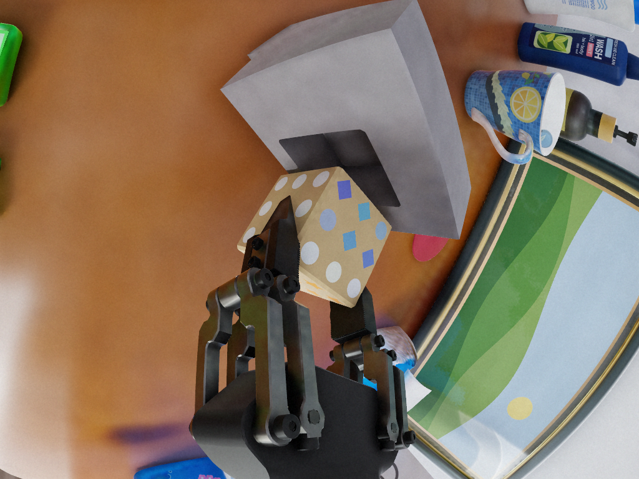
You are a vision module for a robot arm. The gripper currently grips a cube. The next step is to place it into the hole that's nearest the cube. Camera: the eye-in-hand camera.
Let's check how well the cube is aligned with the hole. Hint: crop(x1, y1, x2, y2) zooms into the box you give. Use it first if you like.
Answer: crop(220, 70, 440, 290)
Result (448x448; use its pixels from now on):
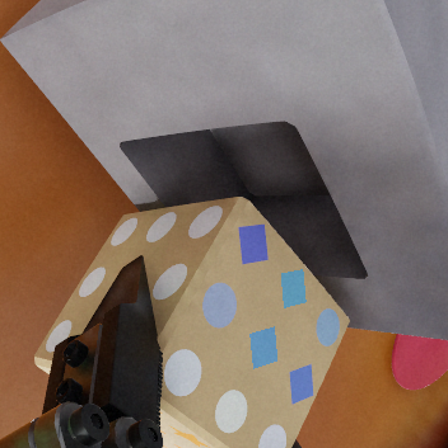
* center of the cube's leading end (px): (236, 262)
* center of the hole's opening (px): (244, 208)
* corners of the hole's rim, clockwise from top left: (115, 142), (292, 120), (370, 279), (212, 268)
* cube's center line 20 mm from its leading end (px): (204, 319)
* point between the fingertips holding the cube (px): (196, 314)
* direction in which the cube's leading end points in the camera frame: [0.45, -0.84, 0.30]
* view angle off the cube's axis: 64.5 deg
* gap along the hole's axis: 3.2 mm
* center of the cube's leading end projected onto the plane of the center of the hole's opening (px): (240, 253)

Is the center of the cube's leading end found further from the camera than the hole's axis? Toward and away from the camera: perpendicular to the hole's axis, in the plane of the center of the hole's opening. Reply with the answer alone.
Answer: yes

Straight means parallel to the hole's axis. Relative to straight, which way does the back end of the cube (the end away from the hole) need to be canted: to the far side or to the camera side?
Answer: Camera side

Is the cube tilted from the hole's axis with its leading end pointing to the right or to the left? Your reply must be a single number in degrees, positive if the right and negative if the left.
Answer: 1.0

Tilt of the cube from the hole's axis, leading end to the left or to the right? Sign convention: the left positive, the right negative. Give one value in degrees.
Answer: -1.0

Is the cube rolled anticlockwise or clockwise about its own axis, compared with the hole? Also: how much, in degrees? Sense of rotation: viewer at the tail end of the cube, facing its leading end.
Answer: 10.0 deg anticlockwise

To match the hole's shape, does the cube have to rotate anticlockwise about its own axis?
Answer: no
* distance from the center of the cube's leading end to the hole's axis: 22.0 mm
